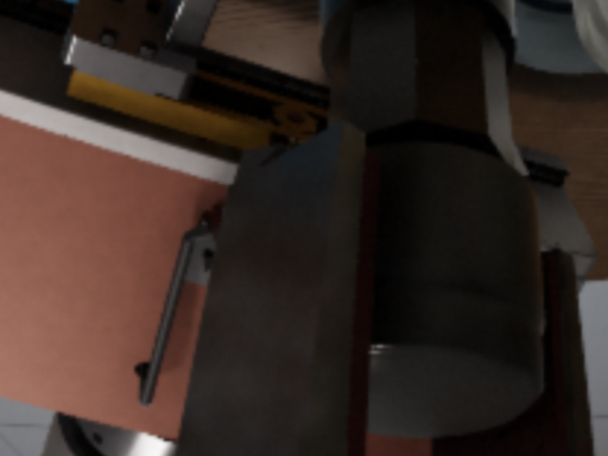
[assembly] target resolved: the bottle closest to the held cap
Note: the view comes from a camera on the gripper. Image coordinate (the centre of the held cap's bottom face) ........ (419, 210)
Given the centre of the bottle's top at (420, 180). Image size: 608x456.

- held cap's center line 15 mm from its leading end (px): (417, 311)
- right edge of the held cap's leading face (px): (537, 210)
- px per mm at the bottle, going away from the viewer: 4.4
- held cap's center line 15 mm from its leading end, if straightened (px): (421, 308)
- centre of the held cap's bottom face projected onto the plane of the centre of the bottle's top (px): (418, 178)
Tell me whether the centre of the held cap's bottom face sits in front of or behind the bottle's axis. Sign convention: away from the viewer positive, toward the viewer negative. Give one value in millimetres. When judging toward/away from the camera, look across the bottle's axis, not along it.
-0.3
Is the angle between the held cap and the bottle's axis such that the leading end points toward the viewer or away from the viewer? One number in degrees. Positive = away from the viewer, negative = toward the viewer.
-3
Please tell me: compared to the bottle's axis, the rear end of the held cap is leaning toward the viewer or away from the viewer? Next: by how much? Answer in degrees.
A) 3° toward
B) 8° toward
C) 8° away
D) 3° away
D
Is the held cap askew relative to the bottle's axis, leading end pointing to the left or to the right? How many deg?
2° right
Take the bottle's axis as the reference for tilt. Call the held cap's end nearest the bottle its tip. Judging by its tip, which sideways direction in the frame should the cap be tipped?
Left
